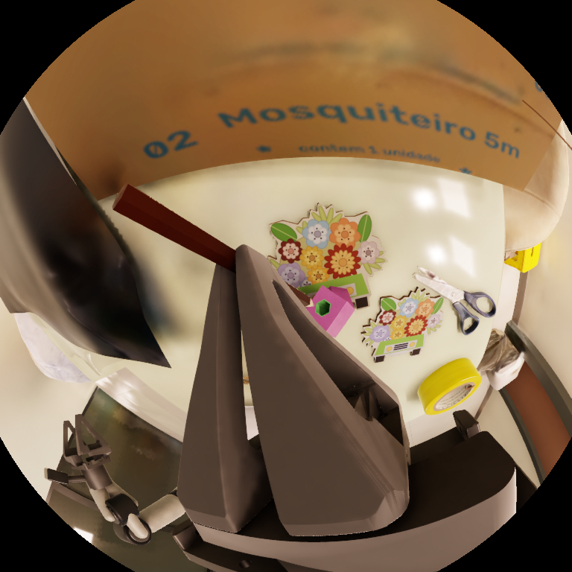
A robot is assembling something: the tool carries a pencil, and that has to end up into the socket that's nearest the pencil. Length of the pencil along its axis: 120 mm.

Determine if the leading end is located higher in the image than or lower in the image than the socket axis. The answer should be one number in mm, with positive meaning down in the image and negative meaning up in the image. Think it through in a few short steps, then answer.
Leading end at [313, 305], socket at [322, 307]
Gap along the axis ≈ 25.2 mm
Pushed straight in, it lands at [326, 313]
Its miss has a component of 5.7 px down in the image
Scale that way ≈ 1.33 px/mm
Offset = 5.7 / 1.33 = 4.3 mm
Answer: +4.3
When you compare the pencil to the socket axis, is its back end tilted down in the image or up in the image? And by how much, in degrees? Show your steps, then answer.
Leading end at [313, 305]
50 mm back along its center line: [273, 282]
If it were straight, that would be at [272, 280]
The difference has a component of 2.8 px down in the image
At about 2.16 px/mm, that's 2.8 / 2.16 = 1.3 mm
Its back end leans asin(1.3 / 50) = 1° that way, so its leading end points up in the image
Answer: 1° down
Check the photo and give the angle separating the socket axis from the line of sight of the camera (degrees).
22
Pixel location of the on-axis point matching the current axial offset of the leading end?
[310, 299]
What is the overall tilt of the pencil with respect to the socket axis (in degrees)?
2
